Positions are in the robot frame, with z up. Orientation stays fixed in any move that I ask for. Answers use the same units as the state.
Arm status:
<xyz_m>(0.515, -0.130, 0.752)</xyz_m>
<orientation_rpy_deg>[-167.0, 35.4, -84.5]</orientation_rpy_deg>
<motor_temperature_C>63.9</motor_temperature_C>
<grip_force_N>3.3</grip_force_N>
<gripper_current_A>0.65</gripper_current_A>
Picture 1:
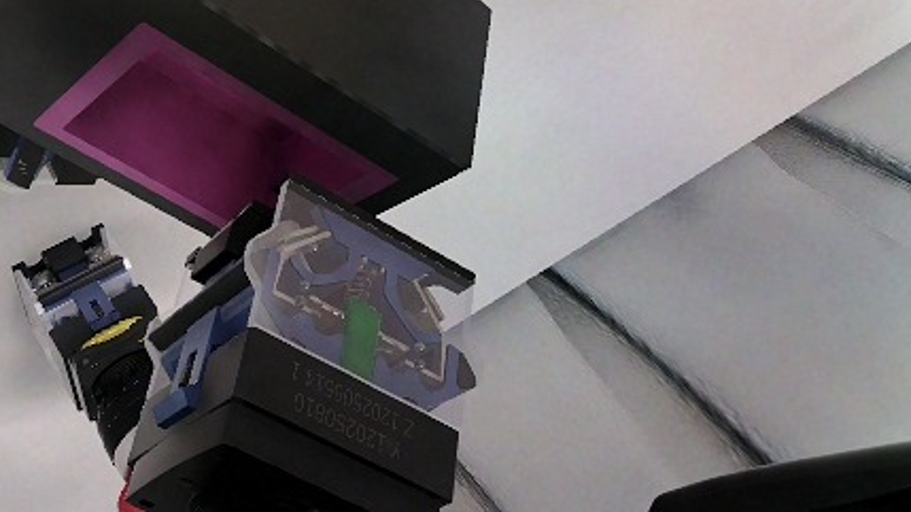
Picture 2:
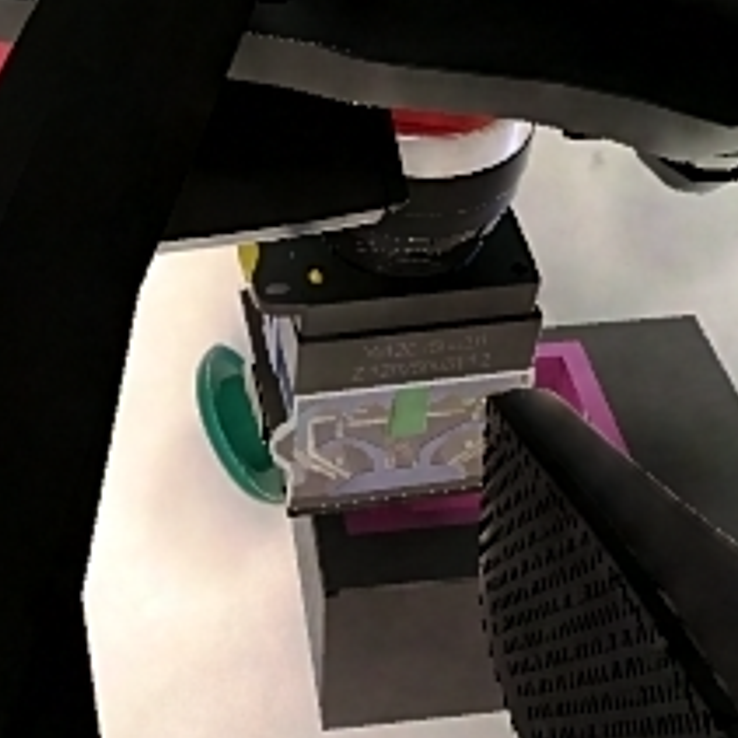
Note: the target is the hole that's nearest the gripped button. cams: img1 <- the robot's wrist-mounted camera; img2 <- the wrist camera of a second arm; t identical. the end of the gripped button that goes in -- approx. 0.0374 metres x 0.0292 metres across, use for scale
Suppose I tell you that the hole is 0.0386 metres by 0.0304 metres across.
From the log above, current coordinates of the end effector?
(0.515, -0.130, 0.752)
